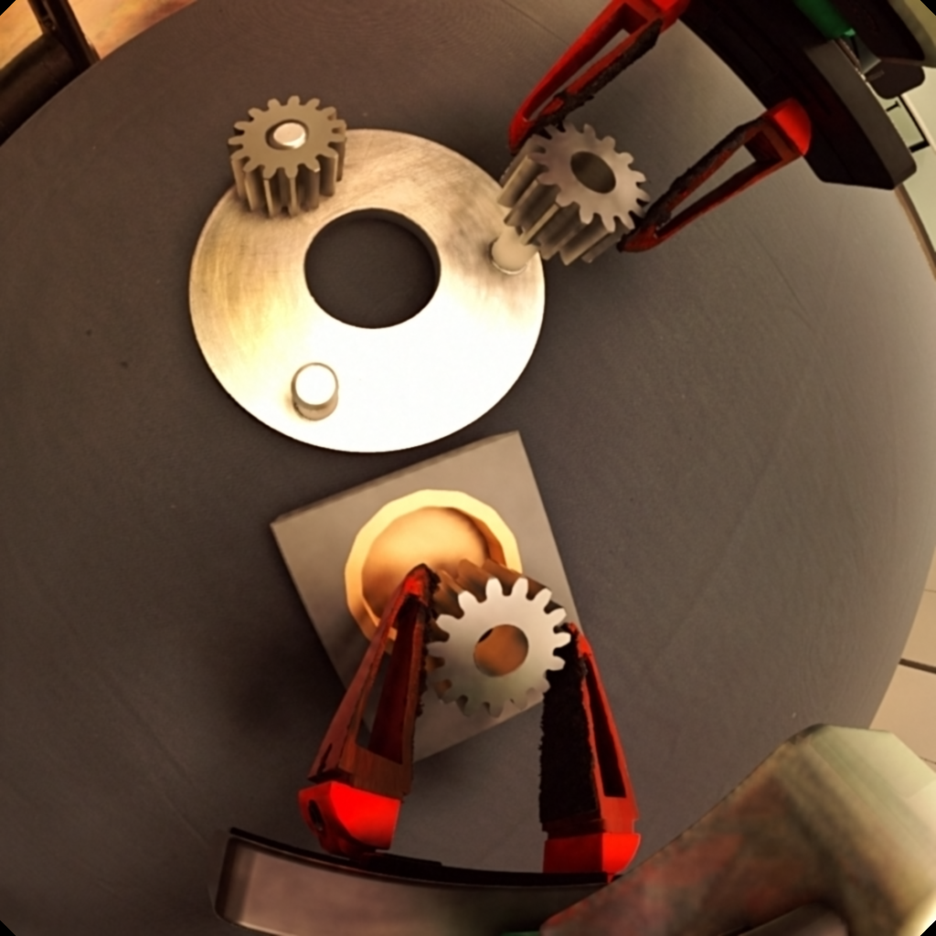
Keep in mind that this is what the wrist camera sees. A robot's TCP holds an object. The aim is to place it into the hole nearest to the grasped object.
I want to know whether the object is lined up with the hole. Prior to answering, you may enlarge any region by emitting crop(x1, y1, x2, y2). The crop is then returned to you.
crop(290, 450, 630, 790)
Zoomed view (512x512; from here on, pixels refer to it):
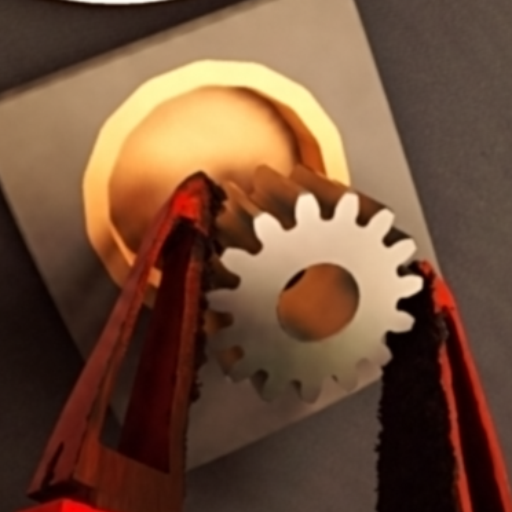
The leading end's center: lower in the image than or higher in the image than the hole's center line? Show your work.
Leading end at (274, 259), hole at (222, 197)
Gap along the axis ≈ 2.4 mm
Pushed straight in, it lands at (271, 256)
Its miss has a component of 62.5 px toward the bottom of the picture
Scale that way ≈ 4.52 px/mm
Offset = 62.5 / 4.52 = 13.8 mm
So: Lower
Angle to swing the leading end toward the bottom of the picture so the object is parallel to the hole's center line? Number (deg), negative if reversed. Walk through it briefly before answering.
Leading end at (274, 259)
20 mm back along its center line: (309, 293)
If it were straight, that would be at (308, 293)
The difference has a component of 0.7 px toward the bottom of the picture
At about 4.92 px/mm, that's 0.7 / 4.92 = 0.1 mm
Its back end leans asin(0.1 / 20) = 0° that way
So: 0
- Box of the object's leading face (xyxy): [176, 163, 366, 348]
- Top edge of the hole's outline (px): (221, 83)
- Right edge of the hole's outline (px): (329, 189)
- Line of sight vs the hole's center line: 19°
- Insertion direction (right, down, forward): [-0.30, 0.01, 0.95]
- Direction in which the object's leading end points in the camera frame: [-0.30, 0.00, 0.95]
